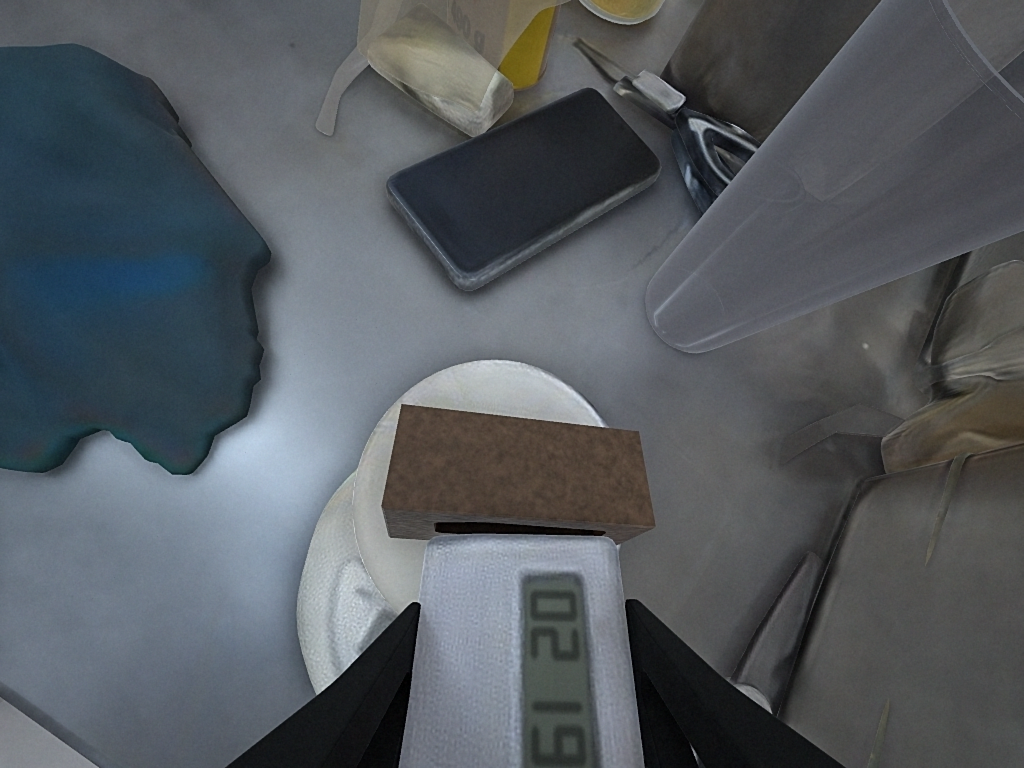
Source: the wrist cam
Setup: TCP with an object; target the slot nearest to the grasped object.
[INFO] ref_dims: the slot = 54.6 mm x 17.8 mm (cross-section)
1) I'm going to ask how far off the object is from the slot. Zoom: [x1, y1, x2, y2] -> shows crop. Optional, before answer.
[290, 318, 740, 768]
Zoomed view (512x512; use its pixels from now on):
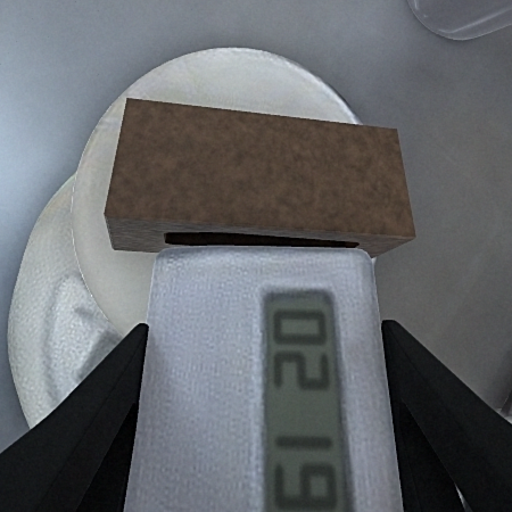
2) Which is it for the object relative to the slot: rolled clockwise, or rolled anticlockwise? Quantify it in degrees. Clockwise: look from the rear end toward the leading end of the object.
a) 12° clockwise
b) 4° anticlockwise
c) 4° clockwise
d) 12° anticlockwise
d
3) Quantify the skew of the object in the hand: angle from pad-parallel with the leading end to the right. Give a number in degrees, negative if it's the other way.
0
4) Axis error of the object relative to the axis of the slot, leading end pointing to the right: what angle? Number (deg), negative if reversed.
0
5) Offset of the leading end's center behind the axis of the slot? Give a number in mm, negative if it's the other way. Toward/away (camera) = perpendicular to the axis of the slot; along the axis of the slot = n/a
-10.9
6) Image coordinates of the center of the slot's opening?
(262, 243)
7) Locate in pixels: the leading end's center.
(263, 251)
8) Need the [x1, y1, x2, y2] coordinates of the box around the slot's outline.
[164, 232, 357, 254]
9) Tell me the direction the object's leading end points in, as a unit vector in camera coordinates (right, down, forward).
[0.02, -0.83, 0.55]
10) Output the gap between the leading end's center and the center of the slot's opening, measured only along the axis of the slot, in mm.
4.5
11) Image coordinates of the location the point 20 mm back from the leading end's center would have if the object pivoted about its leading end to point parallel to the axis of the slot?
(263, 344)
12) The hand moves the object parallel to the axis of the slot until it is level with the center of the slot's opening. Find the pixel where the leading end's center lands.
(263, 233)
